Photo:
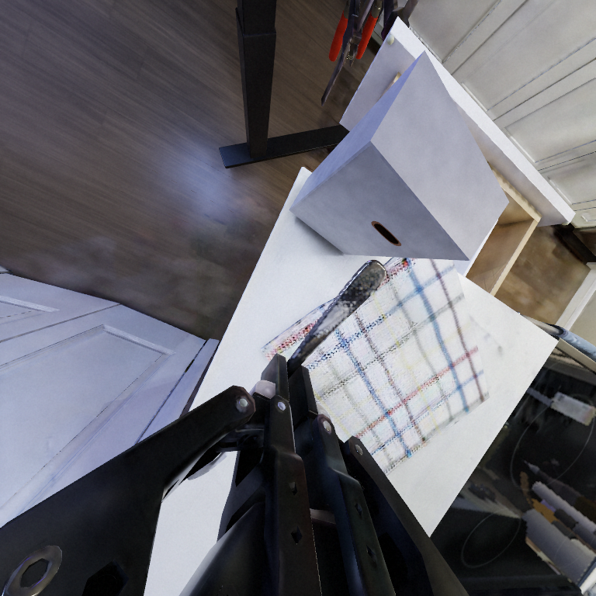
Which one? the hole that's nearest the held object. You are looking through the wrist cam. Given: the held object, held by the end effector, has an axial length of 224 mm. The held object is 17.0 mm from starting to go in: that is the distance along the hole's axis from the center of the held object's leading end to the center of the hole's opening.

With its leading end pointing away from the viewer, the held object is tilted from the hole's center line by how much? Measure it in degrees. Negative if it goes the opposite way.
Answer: -4.0

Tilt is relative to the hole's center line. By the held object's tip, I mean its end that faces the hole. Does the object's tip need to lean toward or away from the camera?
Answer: It needs to lean away from the camera.

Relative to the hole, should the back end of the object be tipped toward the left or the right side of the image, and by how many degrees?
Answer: Toward the right side, 9.6 degrees

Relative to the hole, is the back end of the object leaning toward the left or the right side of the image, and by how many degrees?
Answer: Toward the left side, 9.6 degrees

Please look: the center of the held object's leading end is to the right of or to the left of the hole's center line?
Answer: Right

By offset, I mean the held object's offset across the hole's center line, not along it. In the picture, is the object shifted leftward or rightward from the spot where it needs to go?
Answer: It's shifted rightward.

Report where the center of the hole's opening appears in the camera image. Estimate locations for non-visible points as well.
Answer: (386, 234)

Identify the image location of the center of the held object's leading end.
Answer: (381, 264)

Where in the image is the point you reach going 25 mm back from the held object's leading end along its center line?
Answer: (354, 295)

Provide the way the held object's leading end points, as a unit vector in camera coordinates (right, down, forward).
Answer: [0.63, -0.76, -0.18]

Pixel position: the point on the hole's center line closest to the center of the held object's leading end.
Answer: (371, 258)

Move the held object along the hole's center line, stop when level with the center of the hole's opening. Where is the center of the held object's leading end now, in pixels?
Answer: (397, 239)
